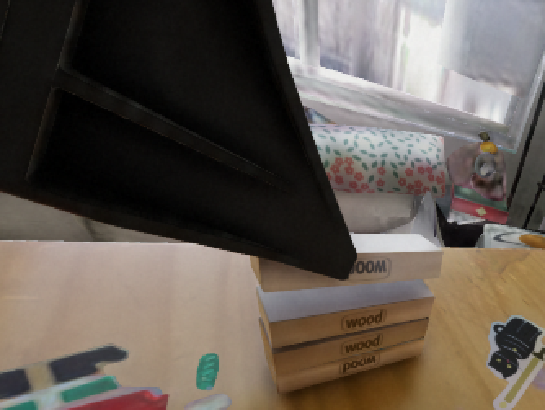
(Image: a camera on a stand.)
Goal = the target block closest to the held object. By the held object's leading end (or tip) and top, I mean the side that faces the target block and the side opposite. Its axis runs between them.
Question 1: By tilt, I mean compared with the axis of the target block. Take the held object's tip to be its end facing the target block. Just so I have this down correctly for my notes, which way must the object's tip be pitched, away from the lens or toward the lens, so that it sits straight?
Away
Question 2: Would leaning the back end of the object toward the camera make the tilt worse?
No
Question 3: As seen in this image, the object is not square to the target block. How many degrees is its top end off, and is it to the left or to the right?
2 degrees, to the left
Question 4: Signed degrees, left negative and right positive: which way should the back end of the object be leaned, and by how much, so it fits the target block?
+2°
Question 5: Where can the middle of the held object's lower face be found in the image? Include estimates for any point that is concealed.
[355, 273]
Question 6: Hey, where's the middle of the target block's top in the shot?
[355, 291]
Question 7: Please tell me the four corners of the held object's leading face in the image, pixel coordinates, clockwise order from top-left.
[250, 266], [416, 259], [439, 278], [263, 293]
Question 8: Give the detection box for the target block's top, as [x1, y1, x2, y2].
[253, 269, 437, 324]
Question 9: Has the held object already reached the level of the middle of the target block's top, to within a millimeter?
No
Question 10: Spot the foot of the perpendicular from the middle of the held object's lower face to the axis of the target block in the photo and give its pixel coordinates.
[356, 273]
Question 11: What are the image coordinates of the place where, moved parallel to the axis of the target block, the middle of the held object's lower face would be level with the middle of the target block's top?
[354, 291]
